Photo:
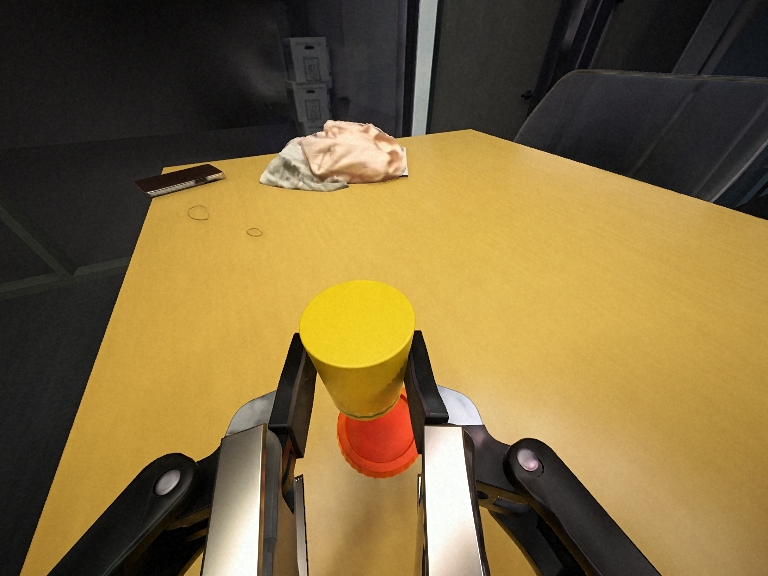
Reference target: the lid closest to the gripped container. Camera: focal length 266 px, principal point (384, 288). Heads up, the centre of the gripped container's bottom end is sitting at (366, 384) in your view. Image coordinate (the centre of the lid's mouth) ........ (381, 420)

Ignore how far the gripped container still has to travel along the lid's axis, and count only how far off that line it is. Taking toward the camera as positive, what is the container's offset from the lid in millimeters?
-5 mm
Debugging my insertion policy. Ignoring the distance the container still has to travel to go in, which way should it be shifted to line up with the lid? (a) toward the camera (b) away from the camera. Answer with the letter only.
a
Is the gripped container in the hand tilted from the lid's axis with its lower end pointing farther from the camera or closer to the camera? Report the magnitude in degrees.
0.3° closer
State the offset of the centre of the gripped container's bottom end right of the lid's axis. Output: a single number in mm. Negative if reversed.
-7
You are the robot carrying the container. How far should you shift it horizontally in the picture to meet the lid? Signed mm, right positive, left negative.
+7 mm
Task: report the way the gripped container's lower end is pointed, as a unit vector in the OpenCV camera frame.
[0.02, 0.74, 0.67]
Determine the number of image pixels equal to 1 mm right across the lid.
1.8
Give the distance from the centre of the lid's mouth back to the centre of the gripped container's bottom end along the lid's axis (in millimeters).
31
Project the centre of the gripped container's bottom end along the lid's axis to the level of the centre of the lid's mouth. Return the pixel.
(368, 411)
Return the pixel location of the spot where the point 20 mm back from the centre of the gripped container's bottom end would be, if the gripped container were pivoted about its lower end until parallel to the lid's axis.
(364, 361)
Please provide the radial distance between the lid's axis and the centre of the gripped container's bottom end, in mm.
8
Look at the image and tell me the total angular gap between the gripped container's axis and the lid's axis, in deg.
1.3
